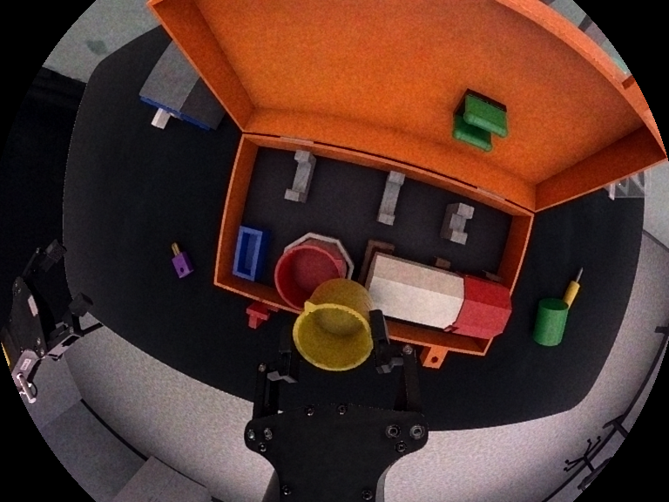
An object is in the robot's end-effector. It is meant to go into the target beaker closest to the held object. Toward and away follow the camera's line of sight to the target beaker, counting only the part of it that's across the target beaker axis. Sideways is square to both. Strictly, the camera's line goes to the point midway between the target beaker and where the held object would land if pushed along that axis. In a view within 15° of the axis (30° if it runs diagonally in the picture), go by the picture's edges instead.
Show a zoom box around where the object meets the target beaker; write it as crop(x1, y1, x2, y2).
crop(240, 170, 450, 380)
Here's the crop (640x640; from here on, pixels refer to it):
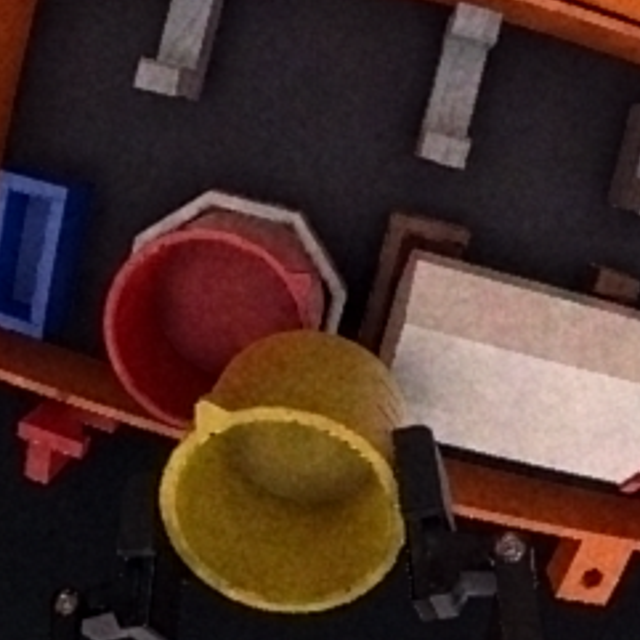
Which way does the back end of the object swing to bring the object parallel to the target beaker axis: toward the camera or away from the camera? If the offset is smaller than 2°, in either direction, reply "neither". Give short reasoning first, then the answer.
If it were straight, the object would be seen about 23° from end-on
It's seen about 27° from end-on
Its back end leans 27 - 23 = 4° away from the camera, so its leading end points toward the camera
=> Toward
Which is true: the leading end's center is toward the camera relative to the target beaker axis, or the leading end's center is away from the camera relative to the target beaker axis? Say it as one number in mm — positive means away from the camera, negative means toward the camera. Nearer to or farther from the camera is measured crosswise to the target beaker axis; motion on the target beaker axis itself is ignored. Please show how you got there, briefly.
Leading end at (308,422), target beaker at (204,334)
Gap along the axis ≈ 13.7 mm
Pushed straight in, it lands at (313,402)
Its miss has a component of 10.2 px away from the camera
Scale that way ≈ 3.58 px/mm
Offset = 10.2 / 3.58 = 2.8 mm
=> 2.8
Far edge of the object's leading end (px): (267,493)
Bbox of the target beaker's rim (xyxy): [112, 238, 300, 425]
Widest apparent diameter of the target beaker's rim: 194 px
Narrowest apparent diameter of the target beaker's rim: 179 px
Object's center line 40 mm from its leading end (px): (282,511)
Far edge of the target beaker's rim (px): (166,413)
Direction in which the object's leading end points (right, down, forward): [0.15, -0.22, 0.96]
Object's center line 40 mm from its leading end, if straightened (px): (288,499)
